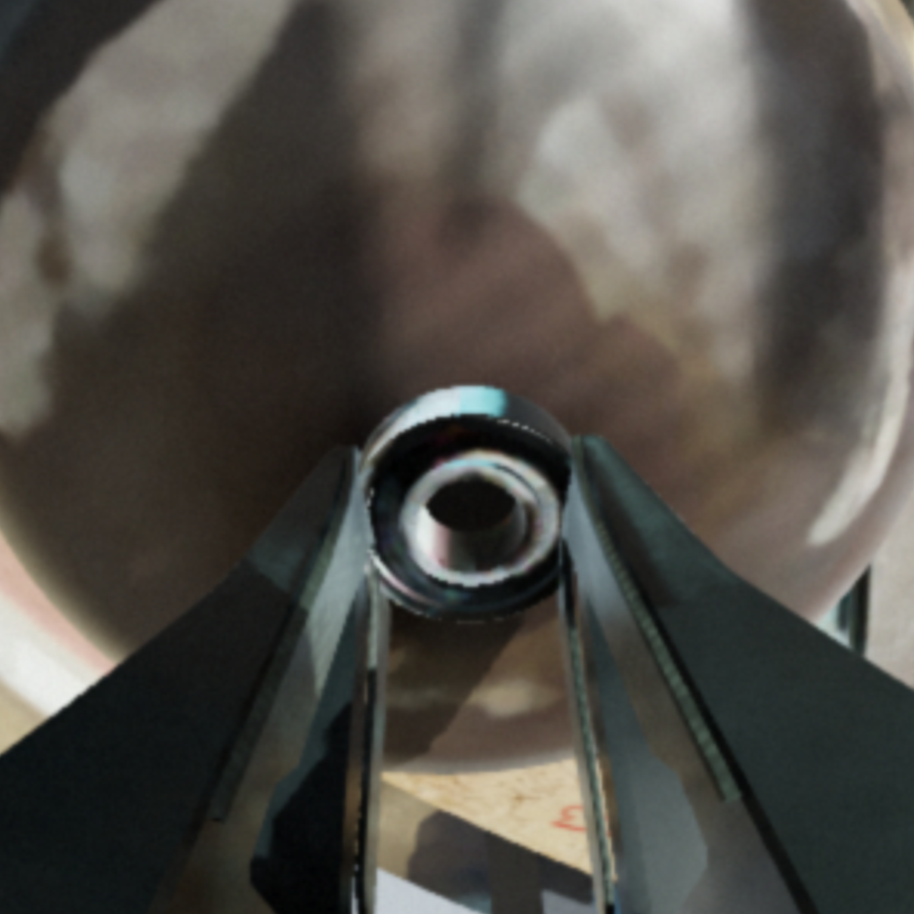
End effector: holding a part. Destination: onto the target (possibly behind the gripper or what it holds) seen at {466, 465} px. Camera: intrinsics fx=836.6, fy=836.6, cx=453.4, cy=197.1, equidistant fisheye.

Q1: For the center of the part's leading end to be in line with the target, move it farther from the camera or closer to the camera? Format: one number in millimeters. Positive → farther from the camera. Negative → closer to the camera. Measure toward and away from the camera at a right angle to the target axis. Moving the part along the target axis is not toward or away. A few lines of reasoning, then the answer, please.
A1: Leading end at x=469, y=490, target at x=466, y=465
Gap along the axis ≈ 3.6 mm
Pushed straight on, it lands at x=468, y=475
Its miss has a component of 9.4 px farther from the camera
Scale that way ≈ 6.68 px/mm
Offset = 9.4 / 6.68 = 1.4 mm
Answer: -1.4
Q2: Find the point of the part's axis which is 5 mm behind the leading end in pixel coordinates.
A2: x=470, y=510
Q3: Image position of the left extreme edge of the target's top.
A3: x=170, y=477
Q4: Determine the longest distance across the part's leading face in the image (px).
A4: 227 px
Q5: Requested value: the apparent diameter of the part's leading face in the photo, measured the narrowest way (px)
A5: 198 px
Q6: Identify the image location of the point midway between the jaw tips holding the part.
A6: x=461, y=487
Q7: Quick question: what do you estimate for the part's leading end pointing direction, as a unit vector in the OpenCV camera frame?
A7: [-0.01, -0.14, 0.99]
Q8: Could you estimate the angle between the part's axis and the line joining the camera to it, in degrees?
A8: 28°
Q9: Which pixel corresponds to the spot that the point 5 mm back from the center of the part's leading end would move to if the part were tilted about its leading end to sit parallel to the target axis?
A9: x=471, y=513
